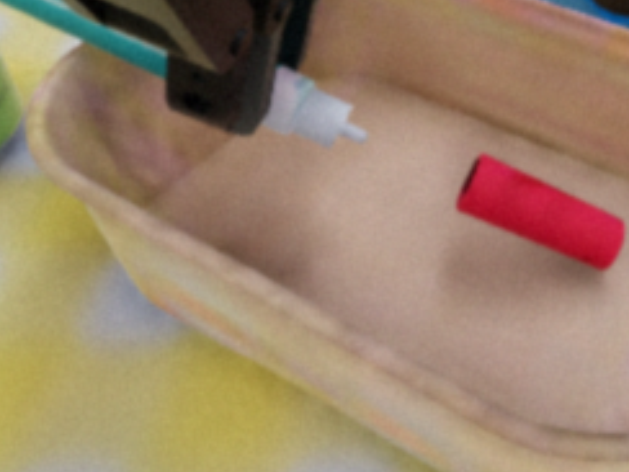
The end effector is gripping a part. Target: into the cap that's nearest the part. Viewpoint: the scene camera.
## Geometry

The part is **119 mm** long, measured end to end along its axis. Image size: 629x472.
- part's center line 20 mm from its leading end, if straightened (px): (294, 106)
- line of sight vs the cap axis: 82 degrees
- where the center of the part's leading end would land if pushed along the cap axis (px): (466, 185)

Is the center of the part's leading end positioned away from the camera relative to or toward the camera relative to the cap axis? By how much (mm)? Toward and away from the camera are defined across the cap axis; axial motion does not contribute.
Hard to tell from this view: somewhere between 14 mm toward and 7 mm away. I'd look again from closer, or from another side.
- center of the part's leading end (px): (367, 139)

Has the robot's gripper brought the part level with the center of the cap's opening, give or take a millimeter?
no
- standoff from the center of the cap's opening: 28 mm
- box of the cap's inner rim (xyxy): [457, 157, 480, 205]
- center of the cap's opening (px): (468, 181)
